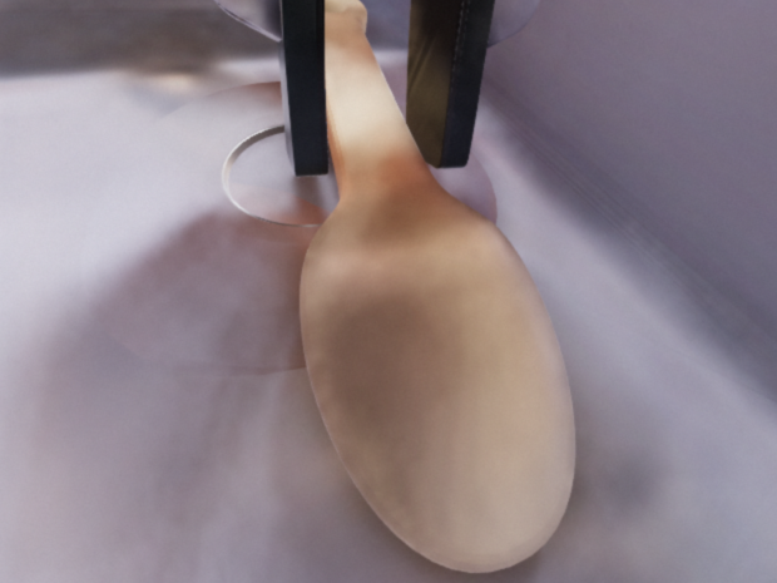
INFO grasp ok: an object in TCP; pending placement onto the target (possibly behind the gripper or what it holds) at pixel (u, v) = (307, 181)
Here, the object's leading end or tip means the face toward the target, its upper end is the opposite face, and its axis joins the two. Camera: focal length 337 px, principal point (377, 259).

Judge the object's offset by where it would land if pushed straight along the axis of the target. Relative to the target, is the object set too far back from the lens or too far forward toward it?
Too far back from the lens, 10.6 mm.

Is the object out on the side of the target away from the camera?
Yes

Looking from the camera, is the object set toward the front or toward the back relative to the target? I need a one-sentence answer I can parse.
It is set toward the back.

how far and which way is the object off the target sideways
15.3 mm right

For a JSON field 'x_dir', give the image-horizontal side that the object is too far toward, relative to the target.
right
